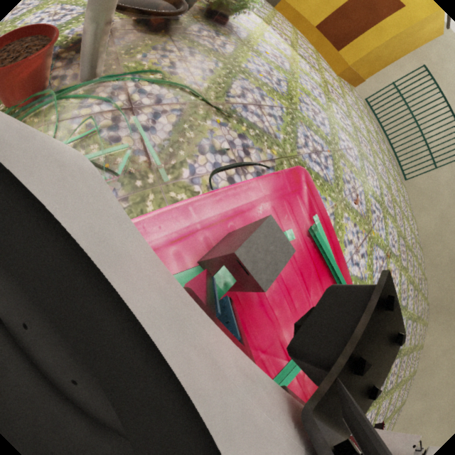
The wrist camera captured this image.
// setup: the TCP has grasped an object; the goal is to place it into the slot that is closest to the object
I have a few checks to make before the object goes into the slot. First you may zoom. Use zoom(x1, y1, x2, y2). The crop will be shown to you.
zoom(180, 240, 280, 340)
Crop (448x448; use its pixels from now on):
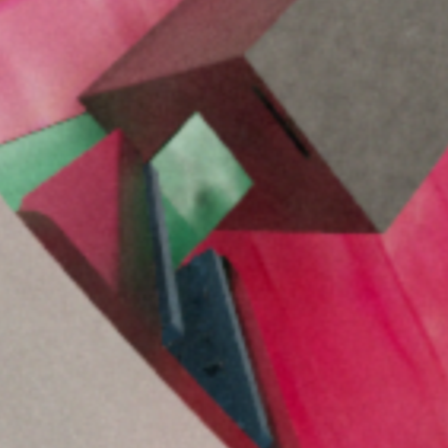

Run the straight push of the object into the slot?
No. Swing the object's tail end 4 degrees away from the camera, pivoting on its leading end. Shift the object 4.0 mm right and 2.6 mm towards the camera. Then push it straight in.
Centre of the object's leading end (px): (224, 148)
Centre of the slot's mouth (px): (281, 122)
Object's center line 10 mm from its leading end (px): (187, 189)
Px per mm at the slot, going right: 6.0
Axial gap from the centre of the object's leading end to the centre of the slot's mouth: 9.4 mm
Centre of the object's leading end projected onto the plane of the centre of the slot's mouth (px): (259, 111)
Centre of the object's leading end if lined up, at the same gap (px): (247, 160)
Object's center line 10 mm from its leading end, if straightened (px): (185, 190)
